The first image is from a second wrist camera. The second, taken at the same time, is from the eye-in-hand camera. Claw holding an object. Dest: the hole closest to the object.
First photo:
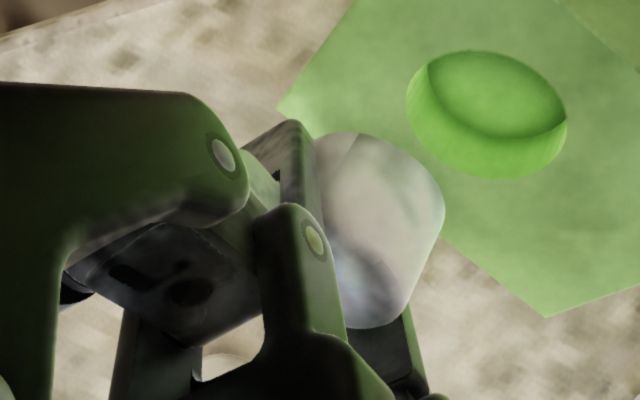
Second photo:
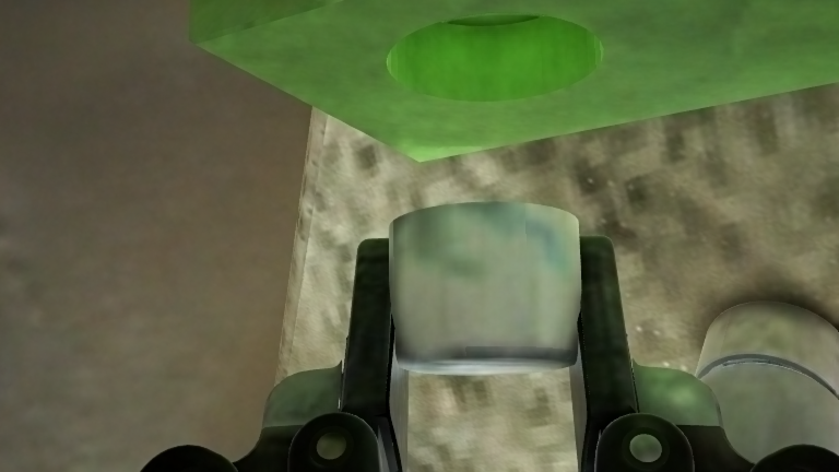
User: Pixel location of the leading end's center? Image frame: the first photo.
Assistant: [369, 193]
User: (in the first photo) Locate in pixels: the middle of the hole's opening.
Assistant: [482, 119]
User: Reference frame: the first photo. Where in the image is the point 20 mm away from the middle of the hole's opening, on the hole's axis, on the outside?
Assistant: [450, 187]
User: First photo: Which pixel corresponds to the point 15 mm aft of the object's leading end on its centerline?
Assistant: [338, 248]
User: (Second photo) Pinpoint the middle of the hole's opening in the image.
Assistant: [494, 61]
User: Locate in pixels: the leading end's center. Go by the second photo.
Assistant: [483, 227]
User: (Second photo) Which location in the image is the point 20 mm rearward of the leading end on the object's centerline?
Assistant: [486, 349]
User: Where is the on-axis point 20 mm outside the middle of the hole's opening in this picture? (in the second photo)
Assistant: [499, 189]
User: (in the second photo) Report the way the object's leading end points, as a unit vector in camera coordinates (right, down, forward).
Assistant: [-0.01, -0.97, 0.24]
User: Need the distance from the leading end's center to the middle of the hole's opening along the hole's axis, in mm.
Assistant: 22 mm
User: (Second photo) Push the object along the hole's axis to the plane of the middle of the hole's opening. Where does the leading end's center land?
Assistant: [478, 102]
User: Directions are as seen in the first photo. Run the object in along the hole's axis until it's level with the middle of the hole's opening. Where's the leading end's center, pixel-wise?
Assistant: [408, 124]
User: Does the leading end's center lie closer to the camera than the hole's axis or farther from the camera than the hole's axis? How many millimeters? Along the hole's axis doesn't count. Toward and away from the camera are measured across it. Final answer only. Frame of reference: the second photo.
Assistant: Farther, 16 mm
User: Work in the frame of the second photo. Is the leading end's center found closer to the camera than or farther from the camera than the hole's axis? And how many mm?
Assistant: Farther, 16 mm
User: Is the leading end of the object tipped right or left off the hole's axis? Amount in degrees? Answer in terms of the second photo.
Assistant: 0°
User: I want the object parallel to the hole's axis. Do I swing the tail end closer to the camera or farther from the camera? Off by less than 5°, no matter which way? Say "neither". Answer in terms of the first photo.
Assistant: neither
